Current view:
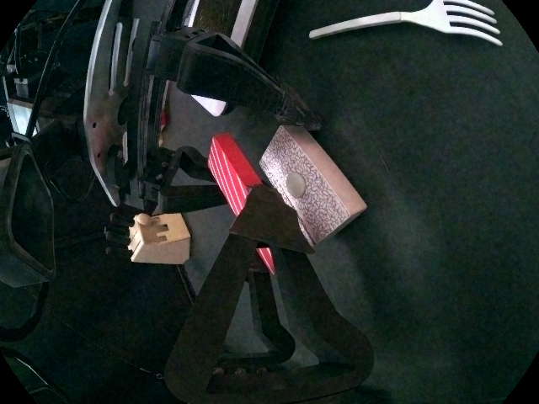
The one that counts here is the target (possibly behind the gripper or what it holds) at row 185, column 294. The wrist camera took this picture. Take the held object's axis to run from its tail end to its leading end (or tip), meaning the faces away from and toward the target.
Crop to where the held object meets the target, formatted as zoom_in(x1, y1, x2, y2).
zoom_in(140, 120, 370, 350)
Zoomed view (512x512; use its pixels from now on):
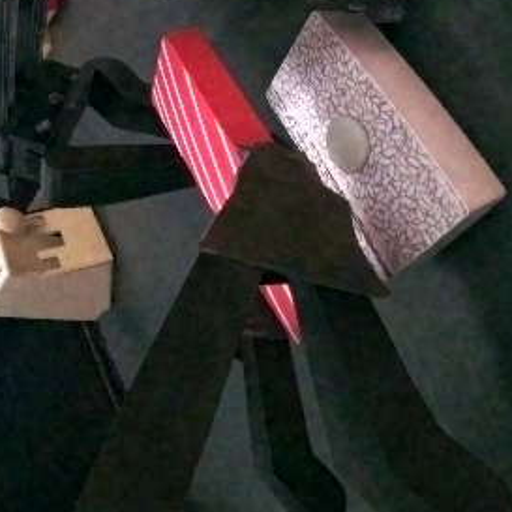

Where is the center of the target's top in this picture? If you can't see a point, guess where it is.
(343, 144)

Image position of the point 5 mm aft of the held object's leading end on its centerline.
(241, 177)

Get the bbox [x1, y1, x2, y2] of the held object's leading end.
[180, 24, 377, 325]

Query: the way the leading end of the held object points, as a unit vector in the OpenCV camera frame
[0.78, -0.32, 0.53]

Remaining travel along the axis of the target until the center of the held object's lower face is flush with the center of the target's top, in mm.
26 mm

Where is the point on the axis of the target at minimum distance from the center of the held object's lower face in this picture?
(263, 162)

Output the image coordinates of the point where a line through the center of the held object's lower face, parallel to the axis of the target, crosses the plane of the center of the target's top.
(339, 153)

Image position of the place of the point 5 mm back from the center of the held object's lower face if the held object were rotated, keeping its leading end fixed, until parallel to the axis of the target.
(241, 175)

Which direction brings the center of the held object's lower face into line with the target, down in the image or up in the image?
Up

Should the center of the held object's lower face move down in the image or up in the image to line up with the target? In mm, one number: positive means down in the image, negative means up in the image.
-2

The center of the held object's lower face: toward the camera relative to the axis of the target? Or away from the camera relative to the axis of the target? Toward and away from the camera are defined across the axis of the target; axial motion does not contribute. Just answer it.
Away

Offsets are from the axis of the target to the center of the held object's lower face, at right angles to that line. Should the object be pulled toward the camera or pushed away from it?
pulled

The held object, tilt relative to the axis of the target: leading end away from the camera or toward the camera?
Toward

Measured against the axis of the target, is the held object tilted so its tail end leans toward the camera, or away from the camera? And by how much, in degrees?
4° away
